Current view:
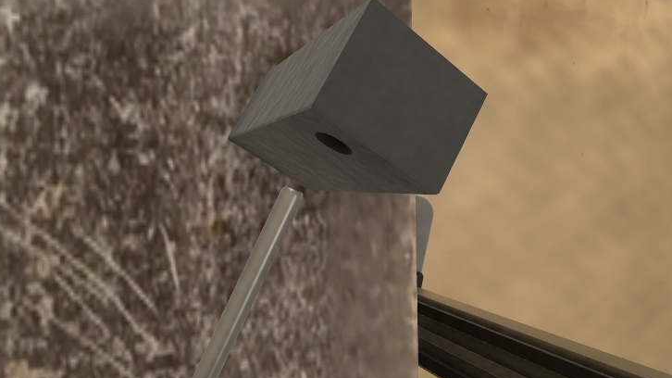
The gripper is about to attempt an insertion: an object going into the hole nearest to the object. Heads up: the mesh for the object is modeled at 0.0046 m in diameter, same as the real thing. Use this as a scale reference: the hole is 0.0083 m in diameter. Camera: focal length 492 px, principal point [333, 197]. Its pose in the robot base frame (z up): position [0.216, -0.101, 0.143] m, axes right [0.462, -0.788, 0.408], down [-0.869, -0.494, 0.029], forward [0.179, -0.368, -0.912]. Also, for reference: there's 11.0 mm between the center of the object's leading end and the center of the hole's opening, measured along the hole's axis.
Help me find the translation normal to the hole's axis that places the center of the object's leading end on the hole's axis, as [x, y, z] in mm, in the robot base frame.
[0.0, -1.4, 3.4]
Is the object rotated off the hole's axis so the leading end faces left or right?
left
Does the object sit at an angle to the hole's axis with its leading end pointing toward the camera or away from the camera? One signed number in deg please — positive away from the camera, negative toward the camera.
-13
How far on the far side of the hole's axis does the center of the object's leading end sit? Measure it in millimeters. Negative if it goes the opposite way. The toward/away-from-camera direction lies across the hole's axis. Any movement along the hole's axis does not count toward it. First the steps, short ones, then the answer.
Leading end at [294, 189], hole at [333, 143]
Gap along the axis ≈ 11.0 mm
Pushed straight in, it lands at [320, 141]
Its miss has a component of 3.9 px away from the camera
Scale that way ≈ 1.38 px/mm
Offset = 3.9 / 1.38 = 2.8 mm
Answer: 2.8
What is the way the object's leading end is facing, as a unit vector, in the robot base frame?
[0.97, 0.12, 0.19]
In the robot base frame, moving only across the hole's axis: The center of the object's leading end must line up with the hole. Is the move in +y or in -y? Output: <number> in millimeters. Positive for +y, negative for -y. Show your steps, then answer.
Move right ≈ 2.4 mm, along [0.00, -0.95, 0.31]
Move away from the camera ≈ -2.8 mm, along [0.00, -0.31, -0.95]
y: 2.4 × -0.95 + -2.8 × -0.31 = -1.4 mm
Answer: -1.4
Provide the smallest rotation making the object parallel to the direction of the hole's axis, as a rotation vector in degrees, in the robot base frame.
[0, 11, -7]
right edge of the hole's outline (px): [352, 154]
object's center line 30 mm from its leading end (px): [229, 326]
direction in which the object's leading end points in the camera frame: [0.43, -0.90, -0.05]
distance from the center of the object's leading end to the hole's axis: 3.7 mm
